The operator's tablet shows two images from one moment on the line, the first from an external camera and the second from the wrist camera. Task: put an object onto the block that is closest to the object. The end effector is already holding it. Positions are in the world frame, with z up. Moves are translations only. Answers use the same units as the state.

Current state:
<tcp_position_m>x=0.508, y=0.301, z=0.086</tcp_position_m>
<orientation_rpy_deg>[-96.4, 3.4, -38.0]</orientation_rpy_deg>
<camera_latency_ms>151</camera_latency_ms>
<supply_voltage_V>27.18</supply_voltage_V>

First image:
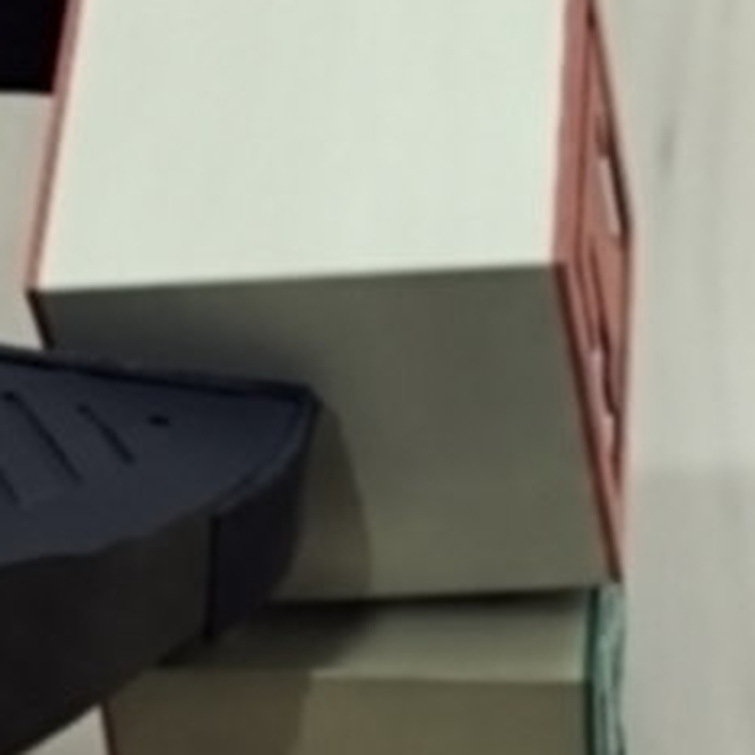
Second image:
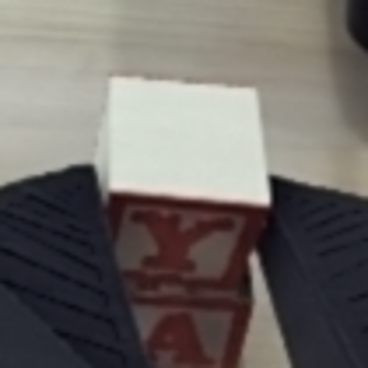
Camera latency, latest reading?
151 ms
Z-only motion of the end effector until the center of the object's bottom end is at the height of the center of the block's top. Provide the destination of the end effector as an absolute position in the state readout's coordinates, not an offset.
x=0.508, y=0.301, z=0.083
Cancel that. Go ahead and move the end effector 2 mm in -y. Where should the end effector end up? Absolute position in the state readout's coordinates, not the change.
x=0.508, y=0.299, z=0.086
